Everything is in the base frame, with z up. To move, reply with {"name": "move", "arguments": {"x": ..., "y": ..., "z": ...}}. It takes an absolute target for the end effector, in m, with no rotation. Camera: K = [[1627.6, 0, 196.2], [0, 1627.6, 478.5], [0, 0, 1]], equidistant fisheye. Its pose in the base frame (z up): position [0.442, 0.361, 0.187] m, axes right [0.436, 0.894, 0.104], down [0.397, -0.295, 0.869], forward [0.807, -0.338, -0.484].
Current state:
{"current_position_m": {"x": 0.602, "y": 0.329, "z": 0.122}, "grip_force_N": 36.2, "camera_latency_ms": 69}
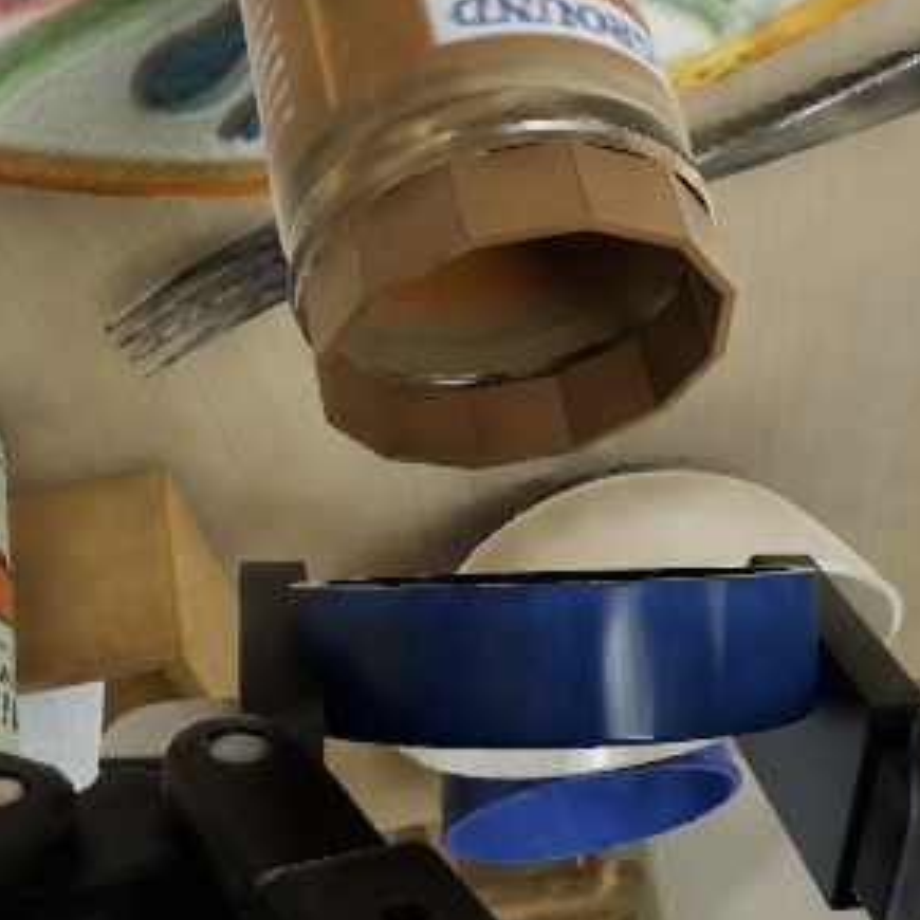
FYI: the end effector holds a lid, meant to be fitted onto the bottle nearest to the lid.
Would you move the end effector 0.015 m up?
{"name": "move", "arguments": {"x": 0.602, "y": 0.329, "z": 0.137}}
